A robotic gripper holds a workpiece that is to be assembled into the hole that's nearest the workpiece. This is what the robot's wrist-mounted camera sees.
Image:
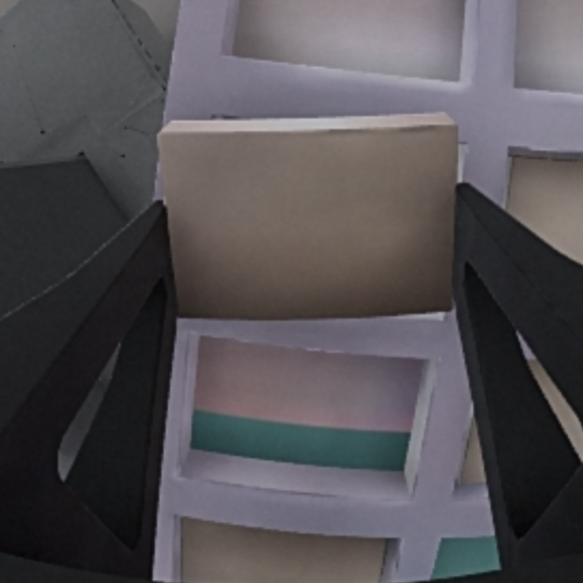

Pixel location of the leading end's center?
[311, 211]

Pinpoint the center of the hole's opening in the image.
[330, 223]

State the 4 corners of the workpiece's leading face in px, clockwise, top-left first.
[169, 119], [447, 112], [443, 288], [186, 295]

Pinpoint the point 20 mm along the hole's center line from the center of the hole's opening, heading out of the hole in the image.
[332, 240]

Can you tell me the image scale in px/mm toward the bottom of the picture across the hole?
4.5

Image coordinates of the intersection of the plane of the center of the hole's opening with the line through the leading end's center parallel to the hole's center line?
[312, 201]

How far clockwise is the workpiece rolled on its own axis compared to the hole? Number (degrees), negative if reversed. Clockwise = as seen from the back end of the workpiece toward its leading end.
-8.6

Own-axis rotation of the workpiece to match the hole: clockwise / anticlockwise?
clockwise

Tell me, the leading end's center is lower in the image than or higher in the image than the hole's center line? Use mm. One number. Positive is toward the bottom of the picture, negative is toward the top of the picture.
-4.9

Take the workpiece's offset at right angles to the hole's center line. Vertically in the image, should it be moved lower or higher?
Lower

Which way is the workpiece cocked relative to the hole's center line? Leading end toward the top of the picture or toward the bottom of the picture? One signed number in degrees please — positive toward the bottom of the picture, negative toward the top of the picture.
-13.1

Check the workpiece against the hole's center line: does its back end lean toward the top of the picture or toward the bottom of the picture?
down

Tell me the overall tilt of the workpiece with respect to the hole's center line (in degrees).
13.1°
